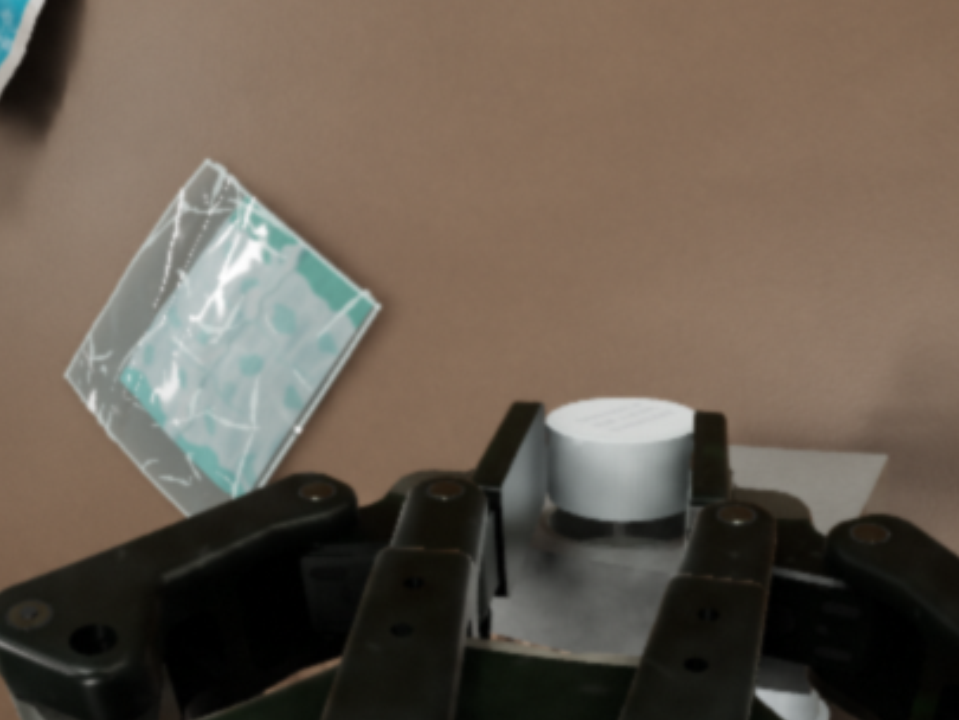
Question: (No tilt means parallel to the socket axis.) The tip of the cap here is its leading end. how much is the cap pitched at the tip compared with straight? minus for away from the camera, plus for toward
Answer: -4°

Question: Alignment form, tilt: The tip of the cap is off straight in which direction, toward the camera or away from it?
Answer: The tip is off straight by 4° away from the camera.

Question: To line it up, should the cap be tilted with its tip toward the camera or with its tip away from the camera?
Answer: Tilt it 4° with its tip toward the camera.

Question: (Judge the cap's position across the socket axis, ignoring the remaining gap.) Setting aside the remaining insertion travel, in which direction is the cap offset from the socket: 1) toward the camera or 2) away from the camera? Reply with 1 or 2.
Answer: 1

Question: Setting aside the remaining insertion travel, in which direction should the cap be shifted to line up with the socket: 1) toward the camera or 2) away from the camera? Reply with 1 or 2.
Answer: 2

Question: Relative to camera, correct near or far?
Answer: Far
